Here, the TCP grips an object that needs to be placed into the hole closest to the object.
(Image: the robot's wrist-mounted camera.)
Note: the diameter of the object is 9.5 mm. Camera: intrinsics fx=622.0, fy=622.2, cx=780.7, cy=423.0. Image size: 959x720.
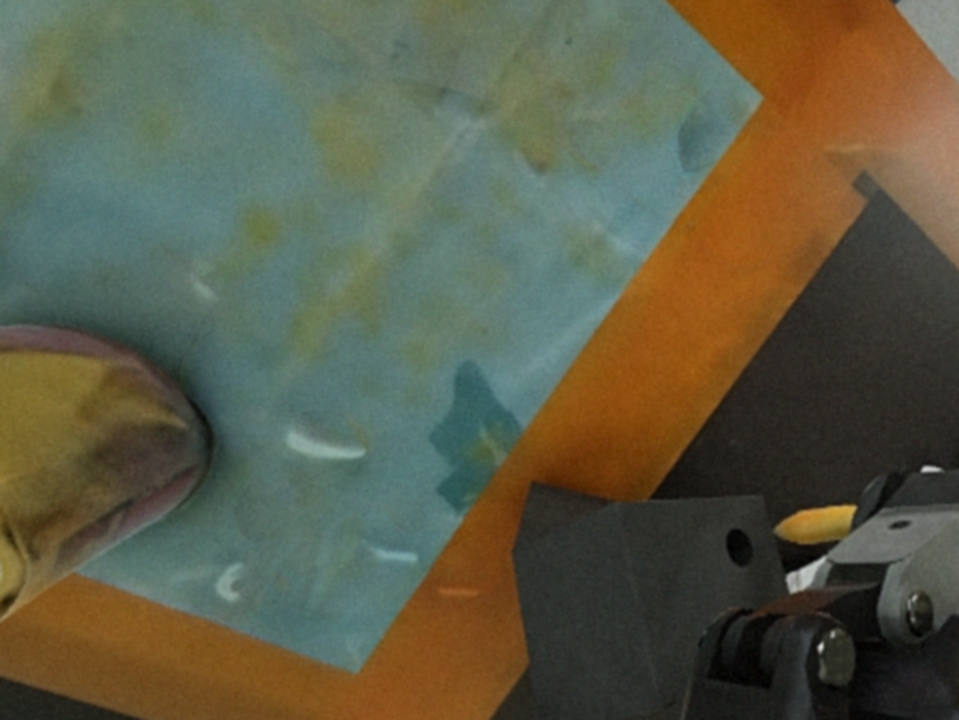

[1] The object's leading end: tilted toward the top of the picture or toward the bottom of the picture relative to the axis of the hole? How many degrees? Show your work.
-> Leading end at [773, 531]
20 mm back along its center line: [829, 523]
If it were straight, that would be at [828, 510]
The difference has a component of 12.6 px toward the bottom of the picture
At about 3.65 px/mm, that's 12.6 / 3.65 = 3.5 mm
Its back end leans asin(3.5 / 20) = 10° that way, so its leading end points toward the top of the picture
So: 10° up
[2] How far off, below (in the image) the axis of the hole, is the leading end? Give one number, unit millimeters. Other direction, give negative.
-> -0.8
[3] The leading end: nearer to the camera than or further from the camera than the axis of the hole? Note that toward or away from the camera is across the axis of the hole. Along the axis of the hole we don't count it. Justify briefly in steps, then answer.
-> Leading end at [773, 531], hole at [739, 547]
Gap along the axis ≈ 5.9 mm
Pushed straight in, it lands at [758, 537]
Its miss has a component of 20.8 px further from the camera
Scale that way ≈ 2.1 px/mm
Offset = 20.8 / 2.1 = 9.9 mm
So: Further
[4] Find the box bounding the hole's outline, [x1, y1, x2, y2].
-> [725, 528, 752, 567]
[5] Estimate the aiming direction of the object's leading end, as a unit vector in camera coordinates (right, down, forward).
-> [-0.79, 0.21, 0.57]
